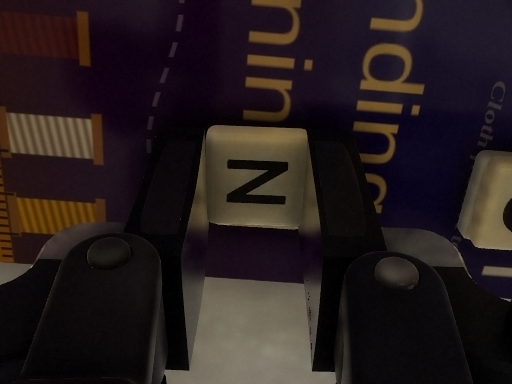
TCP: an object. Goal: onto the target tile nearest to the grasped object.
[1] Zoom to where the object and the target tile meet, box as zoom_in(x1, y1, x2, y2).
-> zoom_in(110, 10, 380, 280)
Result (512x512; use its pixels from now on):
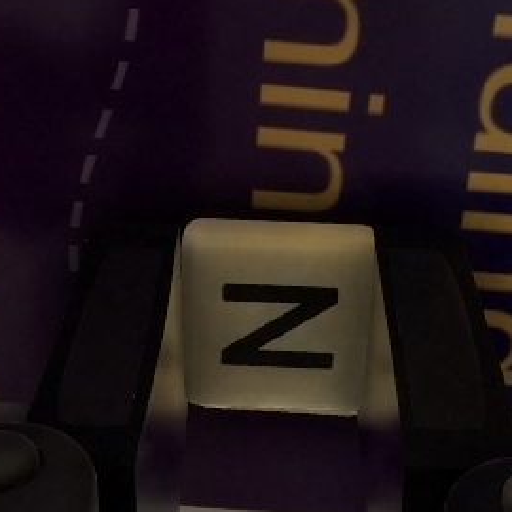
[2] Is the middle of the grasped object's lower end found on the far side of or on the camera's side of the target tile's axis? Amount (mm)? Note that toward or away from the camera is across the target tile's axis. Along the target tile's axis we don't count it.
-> Camera's side, 4.7 mm
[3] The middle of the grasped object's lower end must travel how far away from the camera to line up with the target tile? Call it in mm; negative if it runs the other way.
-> 4.7
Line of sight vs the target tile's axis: 27°
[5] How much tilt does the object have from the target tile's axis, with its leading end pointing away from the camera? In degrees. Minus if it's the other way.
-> 0
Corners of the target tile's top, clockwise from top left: (196, 246), (385, 259), (364, 421), (188, 410)
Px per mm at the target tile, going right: 9.4
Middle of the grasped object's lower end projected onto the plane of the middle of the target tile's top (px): (278, 297)
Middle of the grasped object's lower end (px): (278, 308)
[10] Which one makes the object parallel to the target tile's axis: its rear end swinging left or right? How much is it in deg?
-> 0°
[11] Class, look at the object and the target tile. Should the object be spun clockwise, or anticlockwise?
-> clockwise
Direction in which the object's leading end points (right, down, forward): [0.01, -0.47, 0.88]
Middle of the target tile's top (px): (283, 337)
